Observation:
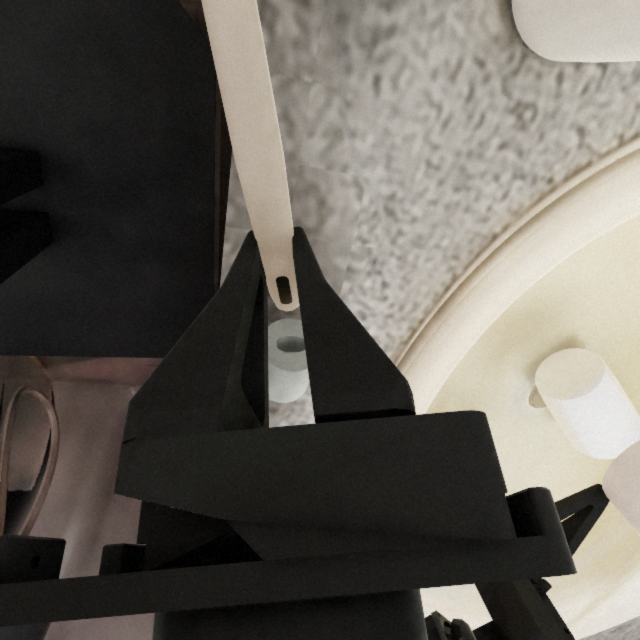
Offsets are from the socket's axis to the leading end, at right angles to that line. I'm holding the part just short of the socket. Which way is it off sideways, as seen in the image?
Left.
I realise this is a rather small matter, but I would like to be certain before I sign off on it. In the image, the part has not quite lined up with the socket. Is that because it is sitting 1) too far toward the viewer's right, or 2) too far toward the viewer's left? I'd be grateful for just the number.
2
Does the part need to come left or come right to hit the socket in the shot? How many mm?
Right, 5.1 mm
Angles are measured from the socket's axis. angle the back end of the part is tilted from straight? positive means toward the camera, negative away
+4°
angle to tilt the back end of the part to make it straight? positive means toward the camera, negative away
-4°
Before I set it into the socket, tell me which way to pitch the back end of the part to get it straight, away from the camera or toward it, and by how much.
Away from the camera by 4°
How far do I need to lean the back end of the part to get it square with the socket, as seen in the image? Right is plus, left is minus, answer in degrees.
13°
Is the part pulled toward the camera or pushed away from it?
pushed
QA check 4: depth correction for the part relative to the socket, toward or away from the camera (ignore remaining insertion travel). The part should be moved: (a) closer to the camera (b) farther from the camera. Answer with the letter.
a
